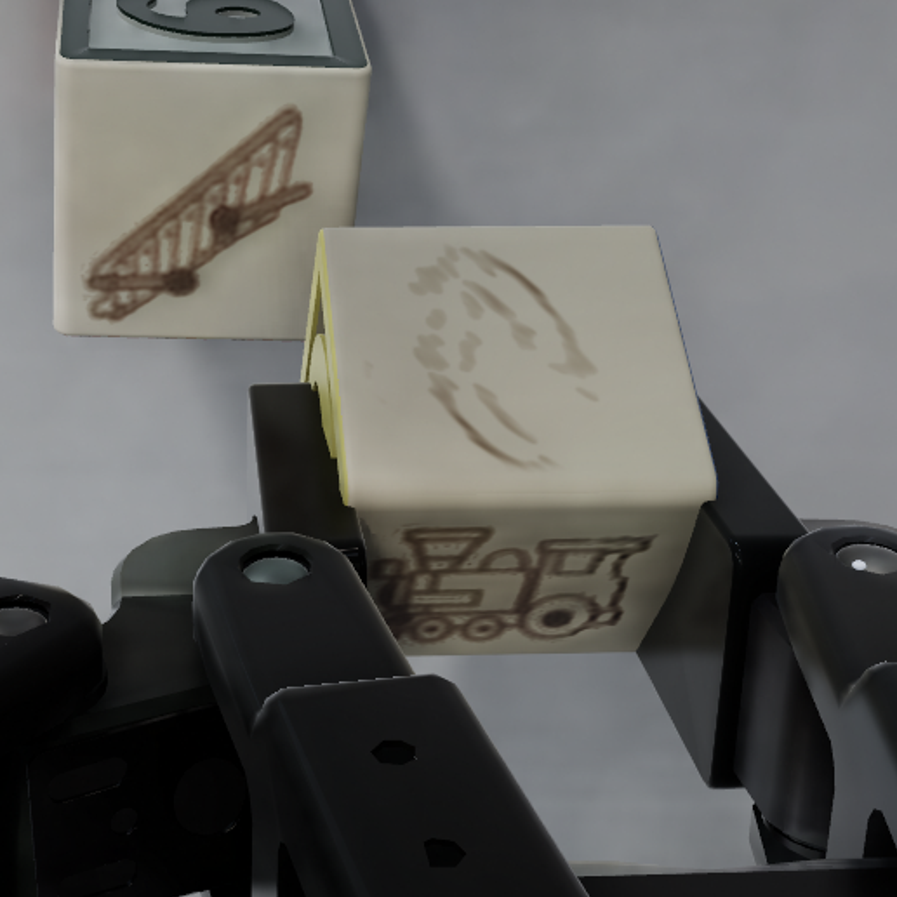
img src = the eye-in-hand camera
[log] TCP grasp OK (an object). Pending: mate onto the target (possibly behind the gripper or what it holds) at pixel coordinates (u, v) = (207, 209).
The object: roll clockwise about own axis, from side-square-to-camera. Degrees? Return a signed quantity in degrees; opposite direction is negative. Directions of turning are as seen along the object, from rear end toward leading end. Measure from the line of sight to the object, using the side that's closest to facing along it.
14

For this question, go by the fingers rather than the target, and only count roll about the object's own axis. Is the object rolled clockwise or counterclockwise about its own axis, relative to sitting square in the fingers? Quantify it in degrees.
clockwise, 1 deg

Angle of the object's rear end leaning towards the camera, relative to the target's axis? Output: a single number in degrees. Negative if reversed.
-20

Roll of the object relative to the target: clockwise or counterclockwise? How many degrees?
counterclockwise, 2 deg

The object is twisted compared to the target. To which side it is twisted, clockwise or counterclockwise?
Counterclockwise

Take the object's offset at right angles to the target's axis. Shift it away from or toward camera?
Toward
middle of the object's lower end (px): (464, 316)
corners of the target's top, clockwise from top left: (55, 58), (374, 69), (343, 346), (52, 339)
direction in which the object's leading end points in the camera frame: [-0.04, -0.80, 0.60]
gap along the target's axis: 12.0 mm
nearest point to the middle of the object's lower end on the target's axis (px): (212, 270)
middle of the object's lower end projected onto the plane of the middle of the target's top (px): (445, 254)
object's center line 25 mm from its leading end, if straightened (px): (513, 472)
